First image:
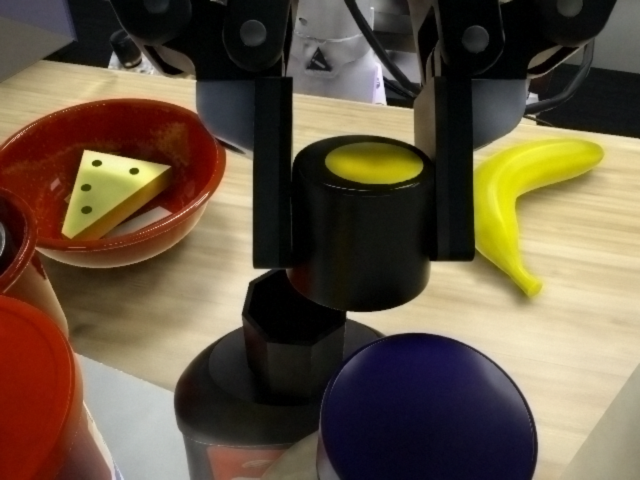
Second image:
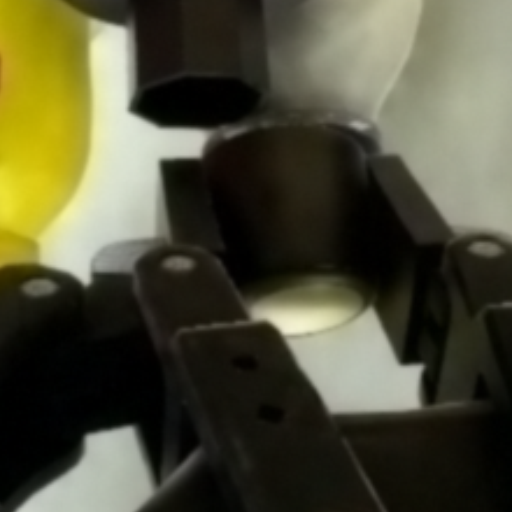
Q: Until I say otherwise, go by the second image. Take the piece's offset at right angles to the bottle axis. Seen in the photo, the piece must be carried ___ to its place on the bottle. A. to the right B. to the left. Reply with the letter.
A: B

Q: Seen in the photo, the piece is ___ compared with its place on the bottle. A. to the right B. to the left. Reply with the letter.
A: A

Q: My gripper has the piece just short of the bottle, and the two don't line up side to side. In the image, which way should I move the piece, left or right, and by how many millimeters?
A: Left, 13.5 mm

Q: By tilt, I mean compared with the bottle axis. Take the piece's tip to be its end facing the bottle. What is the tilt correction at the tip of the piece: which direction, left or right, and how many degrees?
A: Right, 1.9°

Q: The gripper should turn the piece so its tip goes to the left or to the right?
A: So the tip goes to the right.

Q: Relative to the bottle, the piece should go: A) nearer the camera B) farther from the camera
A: A

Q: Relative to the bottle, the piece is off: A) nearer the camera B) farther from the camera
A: B

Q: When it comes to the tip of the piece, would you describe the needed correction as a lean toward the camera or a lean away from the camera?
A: Toward

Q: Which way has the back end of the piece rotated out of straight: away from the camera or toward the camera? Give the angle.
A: Toward the camera, 12.8°
